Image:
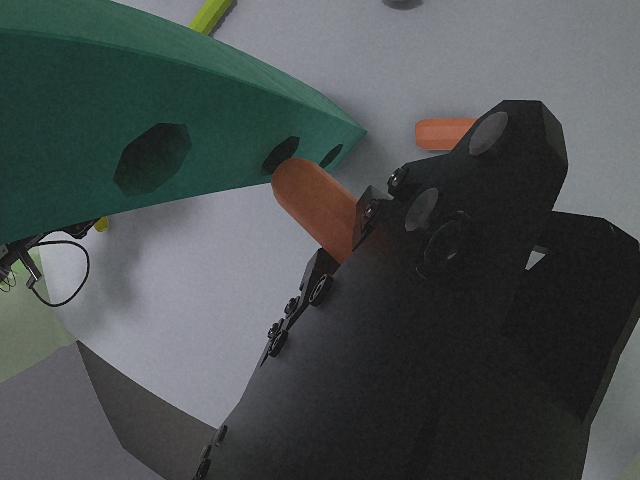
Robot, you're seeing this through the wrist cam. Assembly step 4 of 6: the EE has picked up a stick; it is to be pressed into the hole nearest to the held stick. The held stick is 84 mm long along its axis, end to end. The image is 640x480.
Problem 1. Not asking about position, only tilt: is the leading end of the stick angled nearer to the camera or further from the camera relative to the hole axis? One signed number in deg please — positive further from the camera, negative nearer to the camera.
11

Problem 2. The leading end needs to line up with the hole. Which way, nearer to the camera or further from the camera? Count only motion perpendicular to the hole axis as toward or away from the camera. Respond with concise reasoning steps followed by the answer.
Leading end at (284, 171), hole at (280, 156)
Gap along the axis ≈ 6.9 mm
Pushed straight in, it lands at (272, 160)
Its miss has a component of 3.5 px nearer to the camera
Scale that way ≈ 0.93 px/mm
Offset = 3.5 / 0.93 = 3.8 mm
Answer: further

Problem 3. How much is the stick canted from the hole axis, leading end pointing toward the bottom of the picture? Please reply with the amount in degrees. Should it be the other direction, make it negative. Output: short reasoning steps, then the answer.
Leading end at (284, 171)
30 mm back along its center line: (342, 225)
If it were straight, that would be at (343, 228)
The difference has a component of 2.1 px toward the top of the picture
At about 2.89 px/mm, that's 2.1 / 2.89 = 0.7 mm
Its tail end leans asin(0.7 / 30) = 1° that way, so its leading end points toward the bottom of the picture
Answer: 1

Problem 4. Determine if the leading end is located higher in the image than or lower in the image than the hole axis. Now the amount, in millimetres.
3.2 mm lower
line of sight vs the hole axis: 69°
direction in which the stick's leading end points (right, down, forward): [-0.69, -0.67, 0.26]
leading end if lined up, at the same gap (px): (292, 167)
